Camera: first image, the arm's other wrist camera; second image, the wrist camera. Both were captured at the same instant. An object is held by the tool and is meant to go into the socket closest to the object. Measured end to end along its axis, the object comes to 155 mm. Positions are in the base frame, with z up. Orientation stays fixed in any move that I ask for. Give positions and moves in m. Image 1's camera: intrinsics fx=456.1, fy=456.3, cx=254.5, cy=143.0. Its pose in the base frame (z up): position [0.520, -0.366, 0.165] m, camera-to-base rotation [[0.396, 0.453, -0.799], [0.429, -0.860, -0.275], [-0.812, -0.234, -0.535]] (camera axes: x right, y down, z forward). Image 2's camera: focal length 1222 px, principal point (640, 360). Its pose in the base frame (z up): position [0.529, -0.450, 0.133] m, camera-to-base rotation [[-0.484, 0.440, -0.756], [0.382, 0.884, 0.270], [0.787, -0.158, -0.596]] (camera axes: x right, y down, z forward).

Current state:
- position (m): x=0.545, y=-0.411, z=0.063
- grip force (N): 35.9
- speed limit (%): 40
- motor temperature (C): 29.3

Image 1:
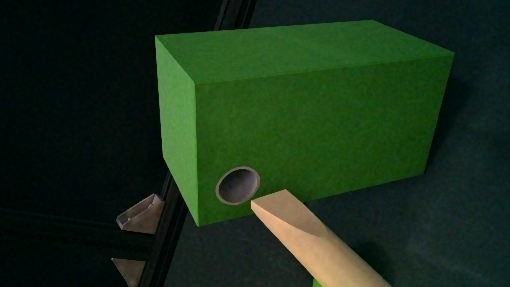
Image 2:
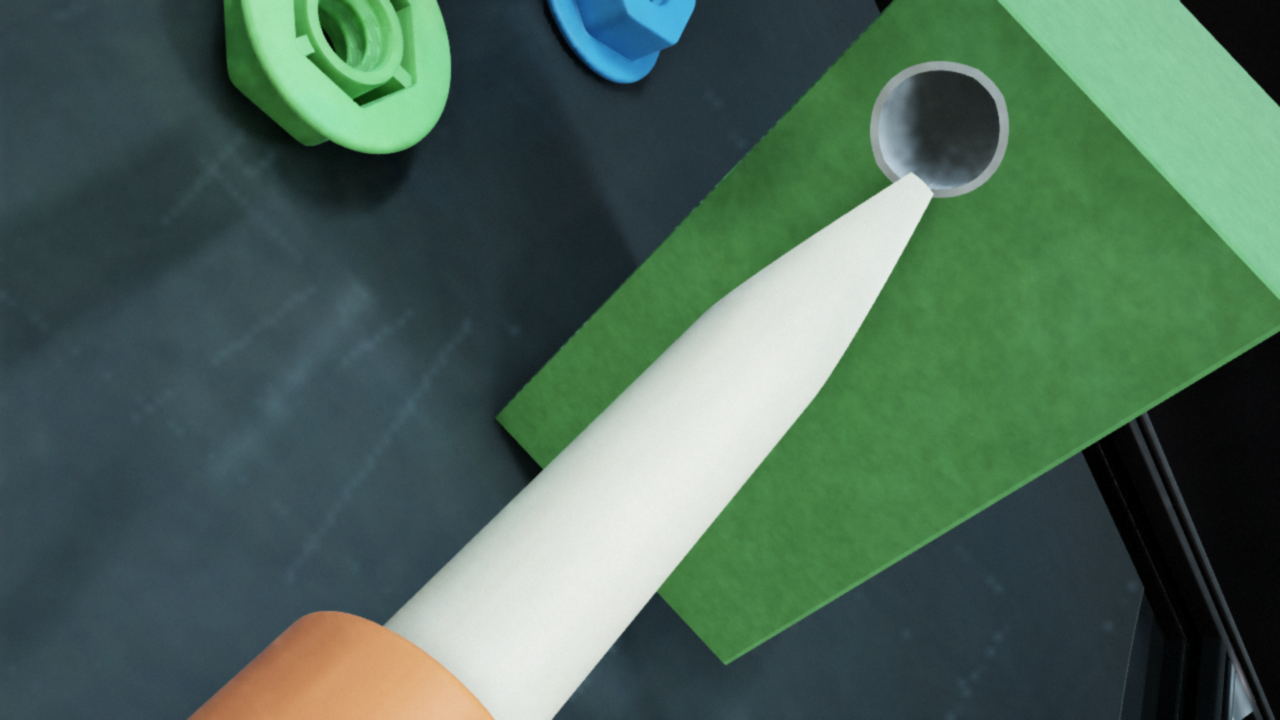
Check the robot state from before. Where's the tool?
x=0.545, y=-0.411, z=0.063
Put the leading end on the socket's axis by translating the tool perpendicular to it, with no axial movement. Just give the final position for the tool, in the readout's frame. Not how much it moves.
x=0.545, y=-0.416, z=0.066
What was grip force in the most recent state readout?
35.9 N
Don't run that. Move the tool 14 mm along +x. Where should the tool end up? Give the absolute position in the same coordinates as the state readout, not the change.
x=0.559, y=-0.411, z=0.063
